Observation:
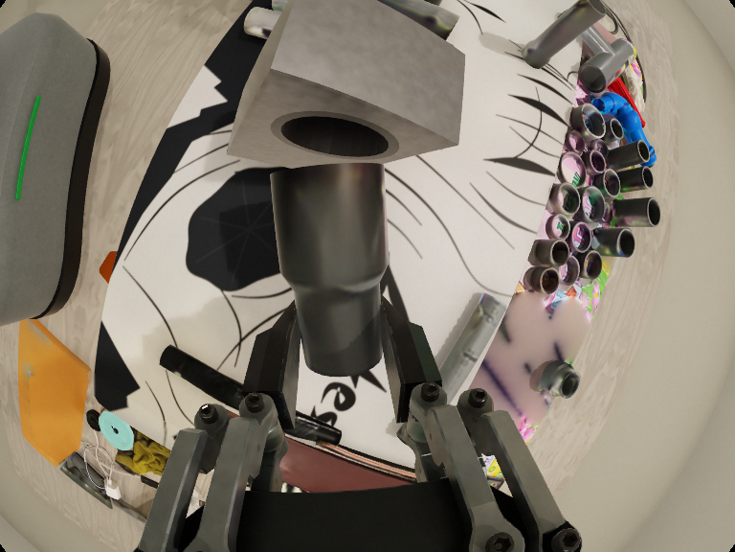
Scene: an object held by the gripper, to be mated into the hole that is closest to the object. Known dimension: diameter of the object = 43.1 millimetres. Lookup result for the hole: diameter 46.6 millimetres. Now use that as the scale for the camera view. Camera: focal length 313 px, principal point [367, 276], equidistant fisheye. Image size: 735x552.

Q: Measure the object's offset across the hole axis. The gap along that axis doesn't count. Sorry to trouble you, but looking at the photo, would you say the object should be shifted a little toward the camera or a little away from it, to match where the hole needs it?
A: away
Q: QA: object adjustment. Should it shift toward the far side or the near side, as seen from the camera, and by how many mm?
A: Far side, 12.5 mm
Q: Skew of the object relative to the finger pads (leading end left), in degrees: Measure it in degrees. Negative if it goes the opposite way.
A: 2
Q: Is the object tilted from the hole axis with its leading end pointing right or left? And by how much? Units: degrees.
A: 14 degrees left
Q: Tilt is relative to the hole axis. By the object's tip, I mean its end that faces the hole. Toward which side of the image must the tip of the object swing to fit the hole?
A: Right
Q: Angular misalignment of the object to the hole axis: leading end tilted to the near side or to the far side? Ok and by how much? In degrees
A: 9 degrees to the near side
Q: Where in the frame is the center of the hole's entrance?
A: [334, 139]
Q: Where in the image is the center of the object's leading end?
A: [327, 169]
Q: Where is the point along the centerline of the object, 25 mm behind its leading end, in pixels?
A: [332, 234]
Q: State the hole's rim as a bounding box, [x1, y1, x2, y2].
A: [281, 116, 388, 156]
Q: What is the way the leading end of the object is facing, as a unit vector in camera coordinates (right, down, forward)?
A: [-0.06, -0.96, -0.27]
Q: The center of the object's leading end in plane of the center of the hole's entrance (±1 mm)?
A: No
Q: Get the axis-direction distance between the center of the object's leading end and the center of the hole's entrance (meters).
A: 0.0171
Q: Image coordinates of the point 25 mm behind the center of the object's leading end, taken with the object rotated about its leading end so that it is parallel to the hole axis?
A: [316, 234]
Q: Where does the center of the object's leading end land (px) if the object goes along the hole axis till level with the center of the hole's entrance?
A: [334, 128]
